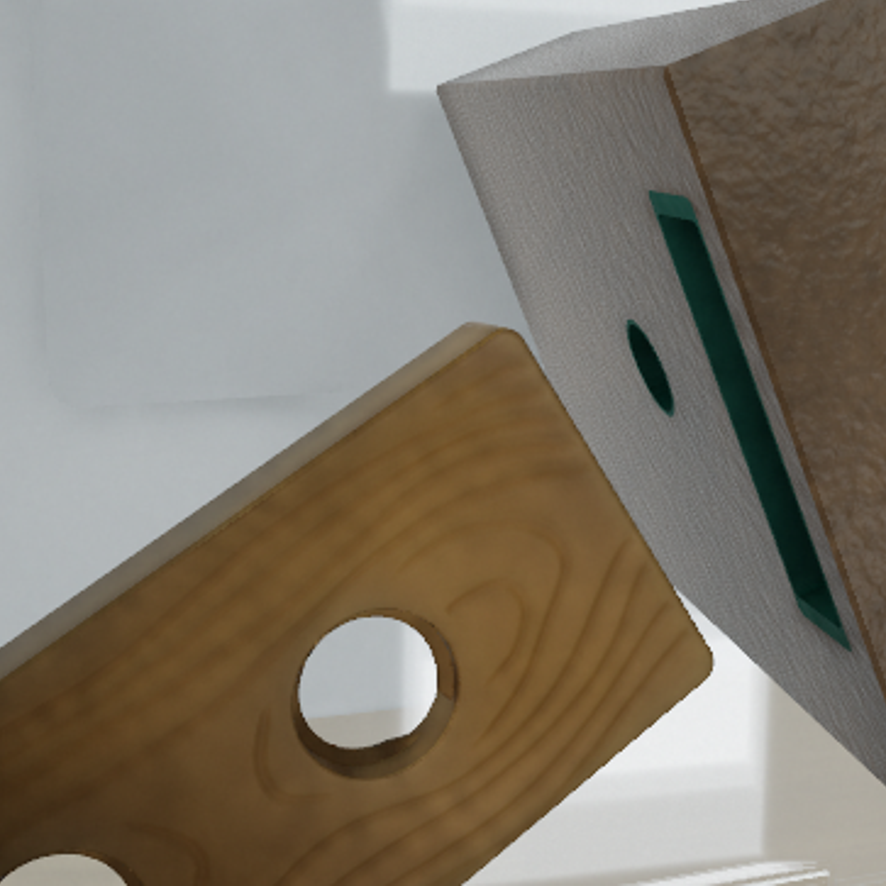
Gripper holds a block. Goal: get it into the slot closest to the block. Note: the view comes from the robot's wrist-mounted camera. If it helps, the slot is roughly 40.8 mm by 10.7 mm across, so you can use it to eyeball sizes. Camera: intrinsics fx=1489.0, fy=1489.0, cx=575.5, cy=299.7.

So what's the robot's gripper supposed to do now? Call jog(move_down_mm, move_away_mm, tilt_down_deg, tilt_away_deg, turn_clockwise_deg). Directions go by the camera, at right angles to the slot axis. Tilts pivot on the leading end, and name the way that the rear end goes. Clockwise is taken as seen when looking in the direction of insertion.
jog(-0.2, -3.3, -12, 5, -1)
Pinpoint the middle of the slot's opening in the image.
(749,421)
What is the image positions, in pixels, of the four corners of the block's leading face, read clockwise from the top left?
(477,312), (515,319), (725,667), (678,640)
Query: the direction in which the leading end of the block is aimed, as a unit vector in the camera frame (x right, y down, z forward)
[0.77, -0.55, 0.30]
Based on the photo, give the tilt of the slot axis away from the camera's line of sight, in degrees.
74°
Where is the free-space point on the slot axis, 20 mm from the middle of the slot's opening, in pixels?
(554,511)
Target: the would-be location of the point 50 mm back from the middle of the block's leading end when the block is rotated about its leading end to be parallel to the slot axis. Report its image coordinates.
(81,732)
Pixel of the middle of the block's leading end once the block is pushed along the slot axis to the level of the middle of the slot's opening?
(741,426)
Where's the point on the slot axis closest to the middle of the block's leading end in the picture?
(606,486)
